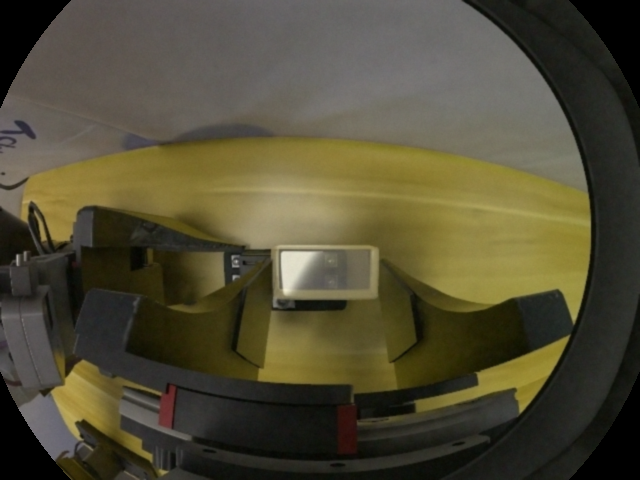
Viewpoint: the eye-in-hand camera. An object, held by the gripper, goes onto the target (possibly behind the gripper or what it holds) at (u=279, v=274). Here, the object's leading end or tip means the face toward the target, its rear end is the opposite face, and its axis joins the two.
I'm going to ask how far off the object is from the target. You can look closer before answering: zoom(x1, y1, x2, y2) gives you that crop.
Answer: zoom(220, 110, 470, 360)
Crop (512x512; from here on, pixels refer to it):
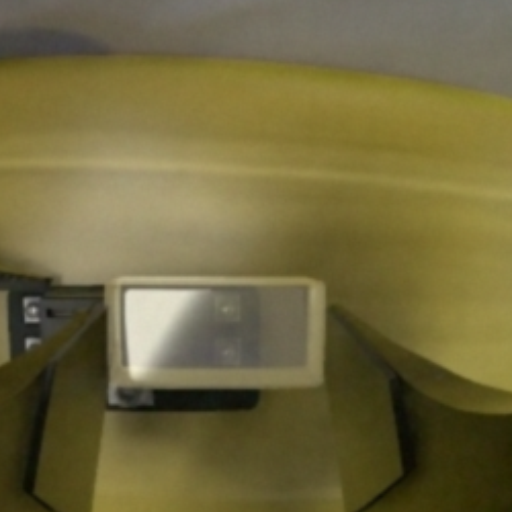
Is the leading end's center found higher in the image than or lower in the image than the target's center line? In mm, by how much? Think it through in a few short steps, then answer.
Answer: Leading end at (214, 324), target at (121, 336)
Gap along the axis ≈ 3.1 mm
Pushed straight on, it lands at (214, 323)
Its miss has a component of 13.8 px toward the top of the picture
Scale that way ≈ 2.83 px/mm
Offset = 13.8 / 2.83 = 4.9 mm
So: Higher, 4.9 mm
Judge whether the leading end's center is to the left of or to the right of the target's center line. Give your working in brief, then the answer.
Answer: Leading end at (214, 324), target at (121, 336)
Gap along the axis ≈ 3.1 mm
Pushed straight on, it lands at (214, 323)
Its miss has a component of 93.3 px to the right
Scale that way ≈ 2.86 px/mm
Offset = 93.3 / 2.86 = 32.6 mm
So: Right
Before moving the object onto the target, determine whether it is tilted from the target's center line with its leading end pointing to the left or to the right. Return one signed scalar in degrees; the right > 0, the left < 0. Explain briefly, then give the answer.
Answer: Leading end at (214, 324)
20 mm back along its center line: (215, 334)
If it were straight, that would be at (215, 333)
The difference has a component of 0.3 px to the left
At about 3.33 px/mm, that's 0.3 / 3.33 = 0.1 mm
Its rear end leans asin(0.1 / 20) = 0° that way
So: 0
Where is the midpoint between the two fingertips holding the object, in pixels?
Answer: (215, 301)
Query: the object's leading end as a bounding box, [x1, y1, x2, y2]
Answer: [117, 276, 311, 370]
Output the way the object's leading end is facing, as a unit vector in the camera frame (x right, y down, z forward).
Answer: [0.01, -0.02, 1.00]
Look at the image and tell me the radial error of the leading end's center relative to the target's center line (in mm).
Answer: 33.0 mm
